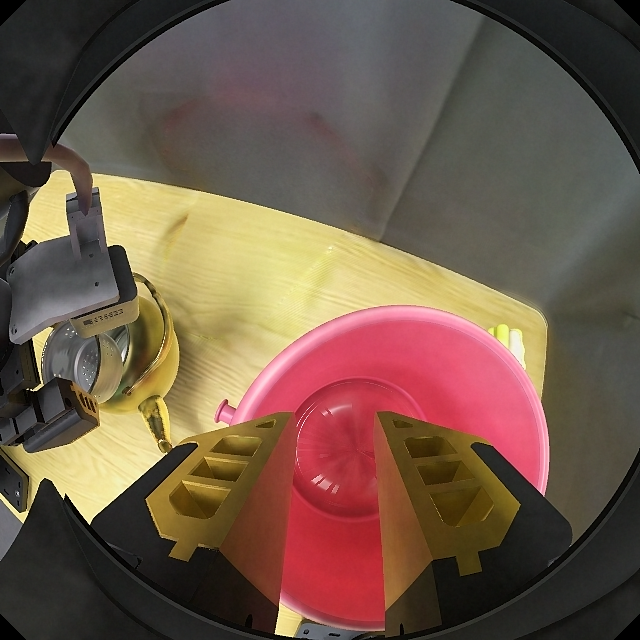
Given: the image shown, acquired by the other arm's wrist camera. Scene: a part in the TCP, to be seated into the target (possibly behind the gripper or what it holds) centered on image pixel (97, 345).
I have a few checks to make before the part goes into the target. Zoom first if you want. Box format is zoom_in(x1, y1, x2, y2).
zoom_in(10, 250, 210, 450)
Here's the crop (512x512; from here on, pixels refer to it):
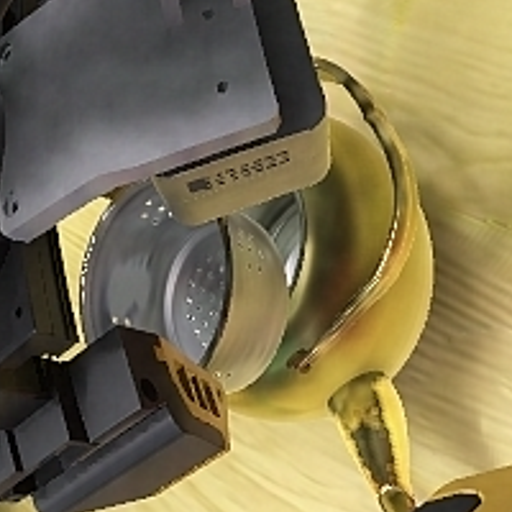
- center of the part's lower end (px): x=224, y=303
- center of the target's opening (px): x=224, y=244
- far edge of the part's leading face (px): x=170, y=285
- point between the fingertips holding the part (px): x=176, y=287
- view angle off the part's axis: 39°
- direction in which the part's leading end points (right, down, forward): [-0.05, 0.28, 0.96]
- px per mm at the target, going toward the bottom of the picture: 2.6
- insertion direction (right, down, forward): [-0.06, 0.28, 0.96]
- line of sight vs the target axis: 40°
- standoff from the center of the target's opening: 7.5 mm
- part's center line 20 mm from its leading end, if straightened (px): x=191, y=295
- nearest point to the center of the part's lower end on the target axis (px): x=213, y=240
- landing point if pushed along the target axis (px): x=236, y=306
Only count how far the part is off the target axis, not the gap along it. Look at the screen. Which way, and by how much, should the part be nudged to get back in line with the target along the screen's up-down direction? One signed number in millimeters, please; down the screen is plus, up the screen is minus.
-21.0 mm
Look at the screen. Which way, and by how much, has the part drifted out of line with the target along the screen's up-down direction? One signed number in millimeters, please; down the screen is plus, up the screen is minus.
+21.0 mm
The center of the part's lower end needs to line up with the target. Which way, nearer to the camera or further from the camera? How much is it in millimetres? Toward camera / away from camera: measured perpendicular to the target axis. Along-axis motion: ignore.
further, 13.0 mm
